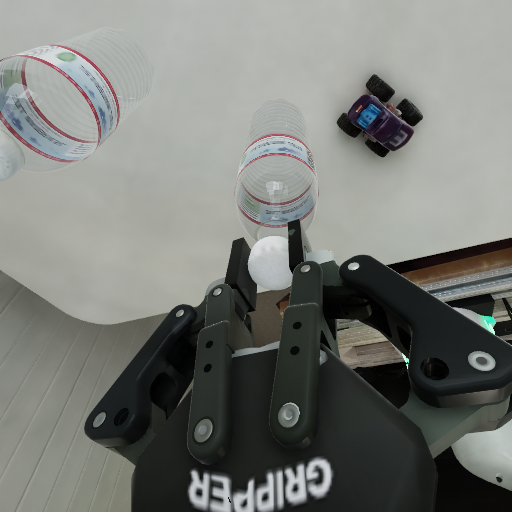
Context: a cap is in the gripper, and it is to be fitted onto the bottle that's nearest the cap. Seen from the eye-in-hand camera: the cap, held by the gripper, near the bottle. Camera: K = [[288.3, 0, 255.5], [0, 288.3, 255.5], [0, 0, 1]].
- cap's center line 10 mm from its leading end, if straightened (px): (275, 272)
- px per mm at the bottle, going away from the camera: 1.2
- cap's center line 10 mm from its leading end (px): (273, 268)
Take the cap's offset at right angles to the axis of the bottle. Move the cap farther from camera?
Yes
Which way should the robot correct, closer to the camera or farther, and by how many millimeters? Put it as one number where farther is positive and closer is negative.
+9 mm
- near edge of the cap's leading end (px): (276, 235)
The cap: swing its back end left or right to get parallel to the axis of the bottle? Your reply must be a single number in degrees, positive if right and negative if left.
5
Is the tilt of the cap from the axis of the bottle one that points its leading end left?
no
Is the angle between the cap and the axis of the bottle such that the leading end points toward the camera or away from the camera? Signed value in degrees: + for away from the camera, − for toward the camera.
18
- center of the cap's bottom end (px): (275, 259)
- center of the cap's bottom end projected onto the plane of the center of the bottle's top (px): (275, 236)
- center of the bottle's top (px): (275, 247)
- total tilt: 18°
